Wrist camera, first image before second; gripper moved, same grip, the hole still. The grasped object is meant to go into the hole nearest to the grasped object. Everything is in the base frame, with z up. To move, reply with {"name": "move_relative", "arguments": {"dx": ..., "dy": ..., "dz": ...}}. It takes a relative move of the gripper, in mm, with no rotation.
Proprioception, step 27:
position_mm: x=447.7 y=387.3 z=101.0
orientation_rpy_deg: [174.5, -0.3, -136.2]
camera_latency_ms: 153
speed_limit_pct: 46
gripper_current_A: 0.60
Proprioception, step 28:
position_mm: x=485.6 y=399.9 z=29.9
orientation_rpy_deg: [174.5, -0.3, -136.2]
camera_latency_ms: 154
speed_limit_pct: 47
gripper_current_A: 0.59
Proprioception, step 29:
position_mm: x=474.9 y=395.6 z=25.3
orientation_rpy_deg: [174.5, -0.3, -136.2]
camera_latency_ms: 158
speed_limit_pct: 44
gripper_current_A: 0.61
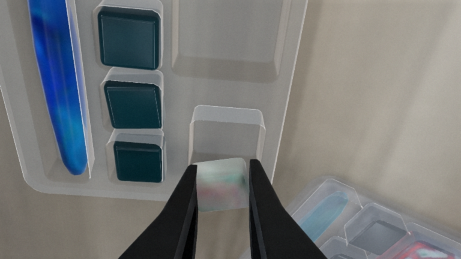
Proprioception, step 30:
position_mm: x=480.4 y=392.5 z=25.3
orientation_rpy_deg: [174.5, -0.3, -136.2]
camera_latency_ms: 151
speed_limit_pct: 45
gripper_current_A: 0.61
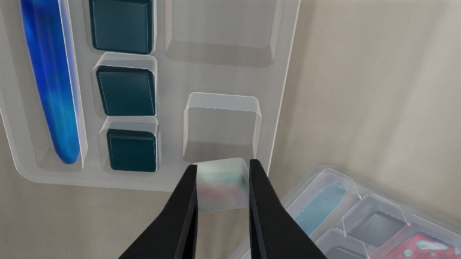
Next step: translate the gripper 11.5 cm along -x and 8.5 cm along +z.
{"name": "move_relative", "arguments": {"dx": -115.0, "dy": 0.0, "dz": 85.0}}
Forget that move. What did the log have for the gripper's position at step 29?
x=474.9 y=395.6 z=25.3
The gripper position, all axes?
x=480.4 y=392.5 z=25.3
